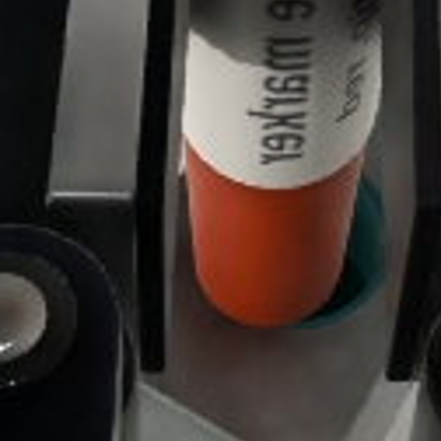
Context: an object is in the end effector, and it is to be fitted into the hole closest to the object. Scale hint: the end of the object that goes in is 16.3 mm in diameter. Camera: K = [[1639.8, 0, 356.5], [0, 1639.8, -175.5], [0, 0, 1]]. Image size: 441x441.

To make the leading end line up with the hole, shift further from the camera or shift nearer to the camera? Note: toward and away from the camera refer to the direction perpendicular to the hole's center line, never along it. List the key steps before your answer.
Leading end at [268, 257], hole at [296, 235]
Gap along the axis ≈ 1.6 mm
Pushed straight in, it lands at [268, 263]
Its miss has a component of 29.9 px nearer to the camera
Scale that way ≈ 8.93 px/mm
Offset = 29.9 / 8.93 = 3.3 mm
Answer: further
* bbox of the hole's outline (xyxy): [209, 156, 383, 320]
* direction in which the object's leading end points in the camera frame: [-0.06, 0.61, 0.79]
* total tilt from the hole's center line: 0°
